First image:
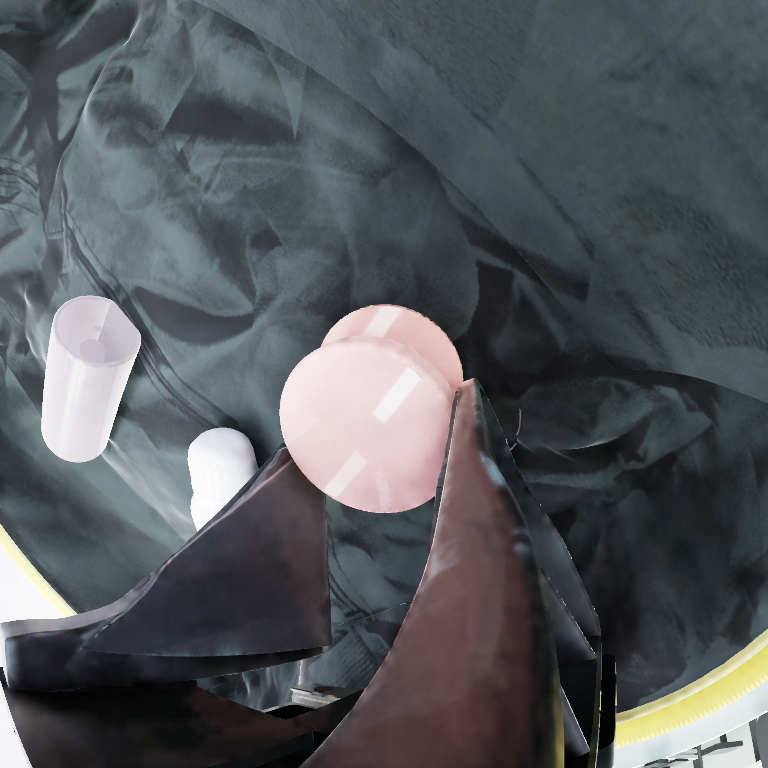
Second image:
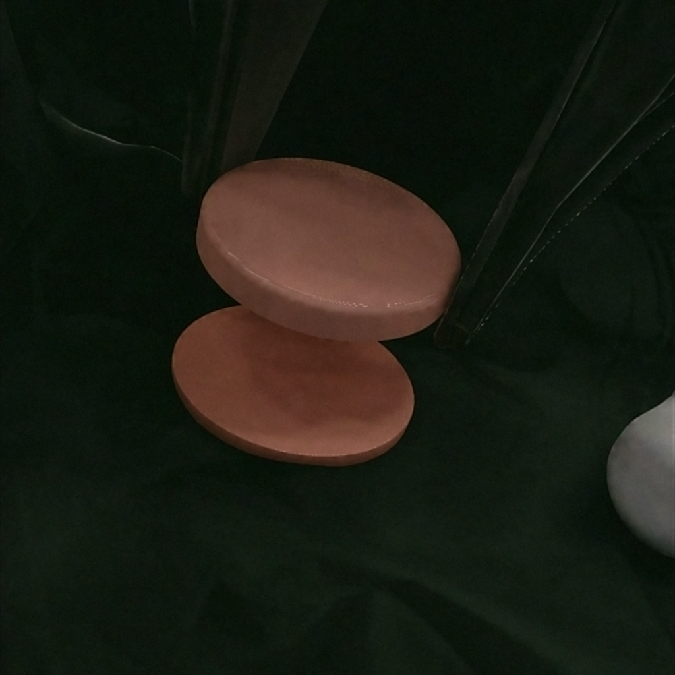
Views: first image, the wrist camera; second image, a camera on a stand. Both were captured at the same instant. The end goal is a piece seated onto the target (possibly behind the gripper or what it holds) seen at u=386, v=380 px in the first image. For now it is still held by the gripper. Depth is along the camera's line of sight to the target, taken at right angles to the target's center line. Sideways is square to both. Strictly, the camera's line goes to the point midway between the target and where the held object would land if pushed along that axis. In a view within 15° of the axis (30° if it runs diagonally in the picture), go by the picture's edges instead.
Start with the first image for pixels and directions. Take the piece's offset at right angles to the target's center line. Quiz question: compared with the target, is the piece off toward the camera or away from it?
Away from it
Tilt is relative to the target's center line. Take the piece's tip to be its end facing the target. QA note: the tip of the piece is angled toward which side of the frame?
Right
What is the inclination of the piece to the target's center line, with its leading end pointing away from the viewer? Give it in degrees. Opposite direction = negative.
1
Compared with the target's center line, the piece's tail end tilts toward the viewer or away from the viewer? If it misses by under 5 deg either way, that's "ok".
ok
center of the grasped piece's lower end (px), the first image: (370, 425)
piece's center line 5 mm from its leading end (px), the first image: (364, 432)
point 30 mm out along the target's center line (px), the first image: (363, 418)
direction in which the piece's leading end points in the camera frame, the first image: [0.31, -0.34, 0.89]
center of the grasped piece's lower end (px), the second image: (326, 256)
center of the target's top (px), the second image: (295, 372)
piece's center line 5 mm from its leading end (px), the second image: (331, 237)
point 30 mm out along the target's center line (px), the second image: (324, 262)
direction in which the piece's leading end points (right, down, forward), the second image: [-0.23, 0.76, 0.61]
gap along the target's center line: 29.6 mm
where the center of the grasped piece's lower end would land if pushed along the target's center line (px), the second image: (298, 364)
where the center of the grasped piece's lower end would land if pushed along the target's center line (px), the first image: (392, 386)
